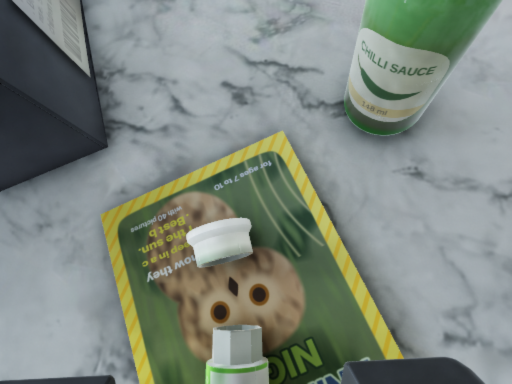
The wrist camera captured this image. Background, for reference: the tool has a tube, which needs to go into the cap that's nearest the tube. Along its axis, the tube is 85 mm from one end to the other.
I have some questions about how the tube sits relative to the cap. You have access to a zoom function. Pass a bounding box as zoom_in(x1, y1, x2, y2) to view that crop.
zoom_in(80, 174, 290, 384)
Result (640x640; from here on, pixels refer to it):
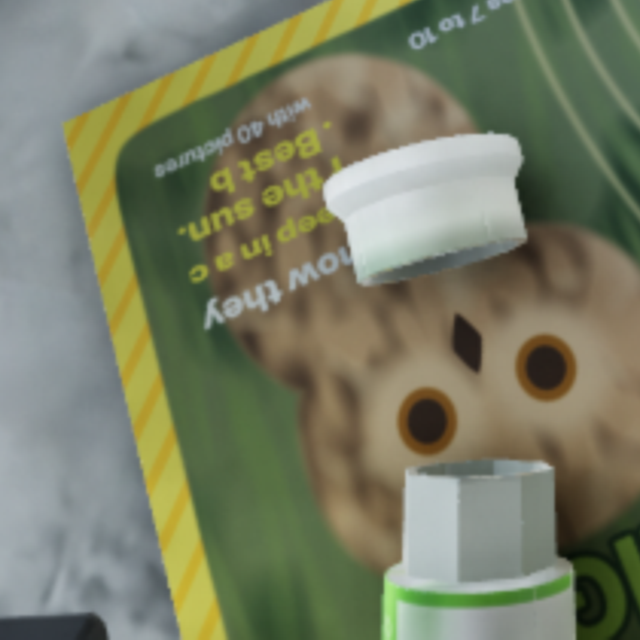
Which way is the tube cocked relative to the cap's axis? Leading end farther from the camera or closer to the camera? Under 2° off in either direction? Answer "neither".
neither
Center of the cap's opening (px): (444, 262)
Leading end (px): (478, 467)
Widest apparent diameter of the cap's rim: 152 px
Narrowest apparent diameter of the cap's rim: 15 px
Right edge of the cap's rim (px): (518, 243)
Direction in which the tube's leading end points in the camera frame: [-0.03, -0.94, 0.33]
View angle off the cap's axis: 84°
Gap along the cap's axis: 32.0 mm
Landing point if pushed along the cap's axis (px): (434, 265)
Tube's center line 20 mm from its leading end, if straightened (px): (509, 608)
